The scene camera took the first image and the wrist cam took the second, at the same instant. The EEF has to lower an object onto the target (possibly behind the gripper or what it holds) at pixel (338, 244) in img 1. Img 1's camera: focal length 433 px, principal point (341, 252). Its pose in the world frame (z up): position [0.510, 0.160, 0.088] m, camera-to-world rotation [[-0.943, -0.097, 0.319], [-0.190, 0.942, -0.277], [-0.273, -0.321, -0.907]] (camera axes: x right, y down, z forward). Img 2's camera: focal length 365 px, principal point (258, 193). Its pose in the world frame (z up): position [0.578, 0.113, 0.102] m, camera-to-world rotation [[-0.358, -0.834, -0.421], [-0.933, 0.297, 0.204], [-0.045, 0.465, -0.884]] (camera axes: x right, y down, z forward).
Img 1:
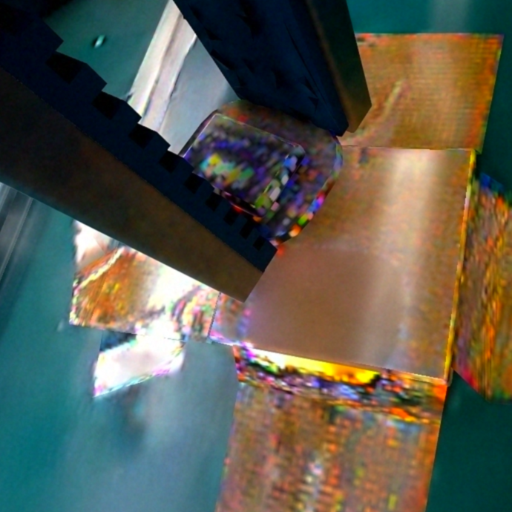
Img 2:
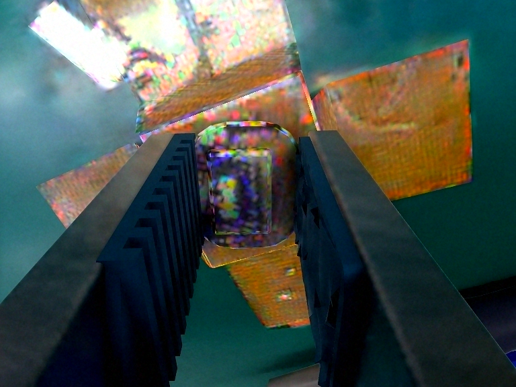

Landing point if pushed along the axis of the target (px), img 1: (301, 221)
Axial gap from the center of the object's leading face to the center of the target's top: 21.9 mm
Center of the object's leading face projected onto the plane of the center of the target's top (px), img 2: (252, 151)
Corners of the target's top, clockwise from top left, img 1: (258, 141), (479, 144), (450, 388), (202, 341)
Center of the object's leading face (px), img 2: (245, 188)
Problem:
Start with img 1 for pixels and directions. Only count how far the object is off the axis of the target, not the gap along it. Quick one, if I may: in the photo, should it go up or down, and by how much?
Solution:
Down, 5.9 mm
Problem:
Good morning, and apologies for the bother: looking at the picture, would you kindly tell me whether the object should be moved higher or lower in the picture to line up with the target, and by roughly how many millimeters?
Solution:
Lower, by 5.9 mm
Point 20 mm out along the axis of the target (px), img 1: (302, 200)
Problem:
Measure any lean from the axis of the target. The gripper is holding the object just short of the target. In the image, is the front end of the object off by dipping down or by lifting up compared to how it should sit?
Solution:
down
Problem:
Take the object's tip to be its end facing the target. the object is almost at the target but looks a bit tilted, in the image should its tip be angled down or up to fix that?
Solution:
its tip should be angled up.
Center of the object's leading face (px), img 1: (252, 168)
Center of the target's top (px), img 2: (249, 184)
